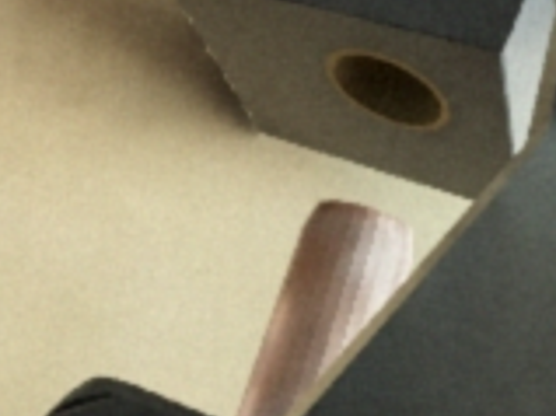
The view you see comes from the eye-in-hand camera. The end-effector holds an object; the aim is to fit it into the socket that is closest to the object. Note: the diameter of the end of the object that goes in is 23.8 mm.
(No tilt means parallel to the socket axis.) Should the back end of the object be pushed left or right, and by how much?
Left, 8°
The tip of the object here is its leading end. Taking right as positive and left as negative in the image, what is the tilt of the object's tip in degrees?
-8°
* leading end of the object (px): (364, 219)
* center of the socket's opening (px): (386, 91)
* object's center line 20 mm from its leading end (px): (335, 317)
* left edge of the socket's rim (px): (332, 65)
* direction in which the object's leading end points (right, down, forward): [0.25, -0.85, 0.47]
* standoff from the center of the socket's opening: 28.7 mm
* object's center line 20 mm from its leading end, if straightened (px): (321, 311)
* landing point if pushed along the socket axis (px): (416, 105)
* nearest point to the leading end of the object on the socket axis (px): (331, 204)
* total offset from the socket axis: 7.4 mm
